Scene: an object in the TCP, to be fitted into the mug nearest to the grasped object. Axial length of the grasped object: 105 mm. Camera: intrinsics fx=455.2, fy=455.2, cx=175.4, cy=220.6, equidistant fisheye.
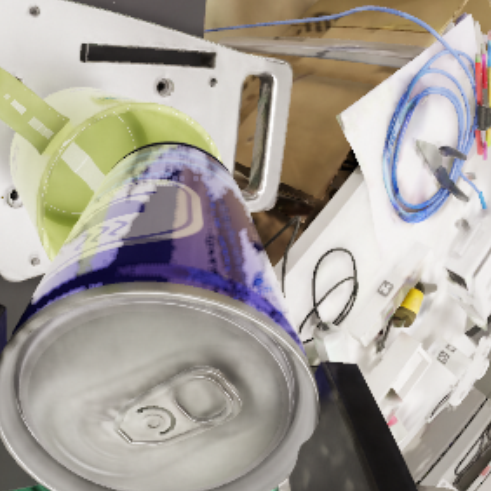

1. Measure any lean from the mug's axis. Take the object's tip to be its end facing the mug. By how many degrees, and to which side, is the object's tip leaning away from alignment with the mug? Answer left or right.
27 degrees, right
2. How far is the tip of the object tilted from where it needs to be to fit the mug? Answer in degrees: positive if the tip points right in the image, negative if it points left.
+27°
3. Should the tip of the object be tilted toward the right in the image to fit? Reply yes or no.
no
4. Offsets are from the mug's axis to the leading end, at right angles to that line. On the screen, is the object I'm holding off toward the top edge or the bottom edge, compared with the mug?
top
